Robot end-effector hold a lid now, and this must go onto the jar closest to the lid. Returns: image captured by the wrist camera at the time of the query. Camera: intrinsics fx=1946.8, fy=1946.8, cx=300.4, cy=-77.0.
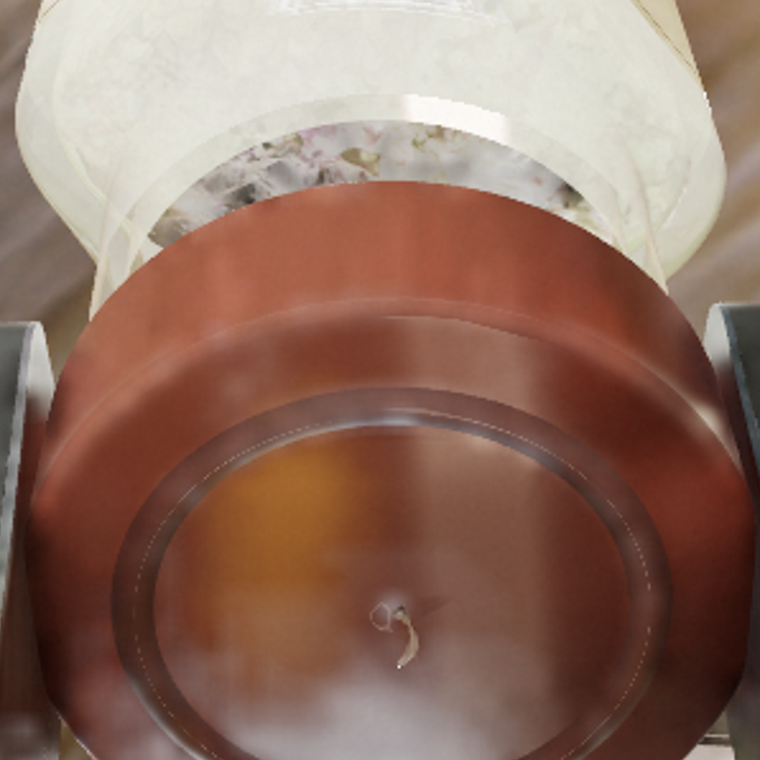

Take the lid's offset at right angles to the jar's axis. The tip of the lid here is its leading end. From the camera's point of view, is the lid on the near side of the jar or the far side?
The far side.
